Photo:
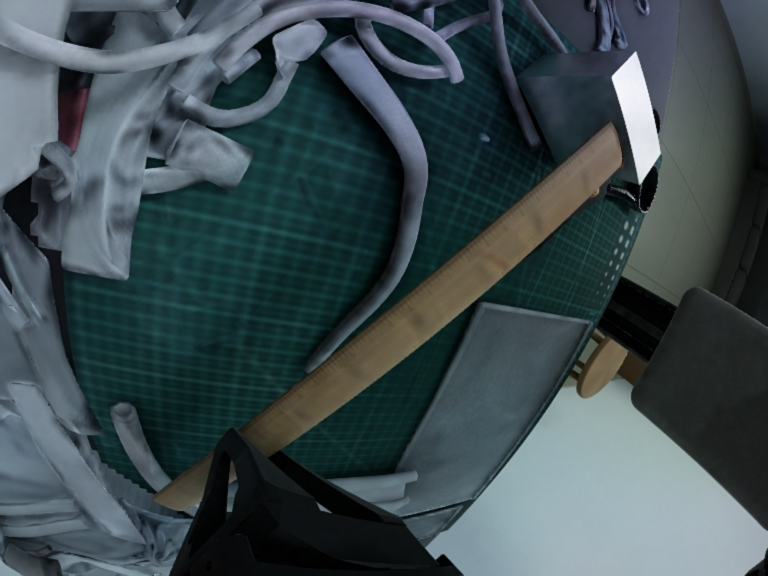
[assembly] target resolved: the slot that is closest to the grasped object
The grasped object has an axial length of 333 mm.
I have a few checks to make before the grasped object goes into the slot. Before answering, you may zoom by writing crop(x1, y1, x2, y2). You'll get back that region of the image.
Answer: crop(510, 50, 760, 300)
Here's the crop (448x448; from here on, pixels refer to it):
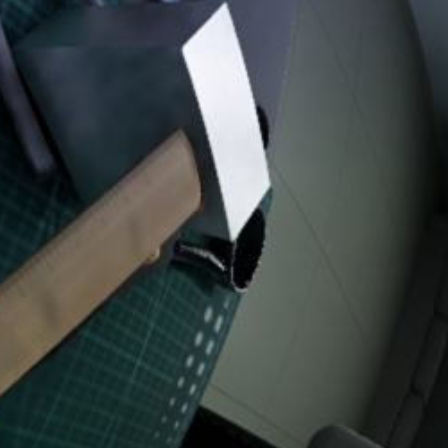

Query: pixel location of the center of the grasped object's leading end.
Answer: (193, 168)

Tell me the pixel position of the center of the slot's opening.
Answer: (194, 171)

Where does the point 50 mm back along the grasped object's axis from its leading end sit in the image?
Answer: (88, 267)

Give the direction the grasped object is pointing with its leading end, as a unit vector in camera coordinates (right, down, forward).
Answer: [0.77, -0.64, -0.08]

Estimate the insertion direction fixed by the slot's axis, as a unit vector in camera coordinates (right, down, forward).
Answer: [0.71, -0.70, -0.05]

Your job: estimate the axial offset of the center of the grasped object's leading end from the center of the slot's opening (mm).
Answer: 10.1 mm

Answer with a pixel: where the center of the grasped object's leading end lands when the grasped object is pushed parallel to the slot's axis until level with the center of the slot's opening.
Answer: (207, 150)

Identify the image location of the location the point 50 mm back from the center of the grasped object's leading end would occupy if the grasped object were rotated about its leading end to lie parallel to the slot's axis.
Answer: (101, 280)

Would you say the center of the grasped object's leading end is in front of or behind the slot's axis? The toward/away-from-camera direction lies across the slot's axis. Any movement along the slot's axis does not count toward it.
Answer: In front

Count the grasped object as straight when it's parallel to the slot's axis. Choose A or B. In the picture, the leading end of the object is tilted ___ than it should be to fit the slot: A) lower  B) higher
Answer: A

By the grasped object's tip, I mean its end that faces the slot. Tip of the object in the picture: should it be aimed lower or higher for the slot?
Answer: higher

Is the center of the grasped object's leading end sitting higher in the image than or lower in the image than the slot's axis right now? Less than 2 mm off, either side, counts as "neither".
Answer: neither

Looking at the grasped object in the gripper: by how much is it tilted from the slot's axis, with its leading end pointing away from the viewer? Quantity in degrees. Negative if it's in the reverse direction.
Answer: 0
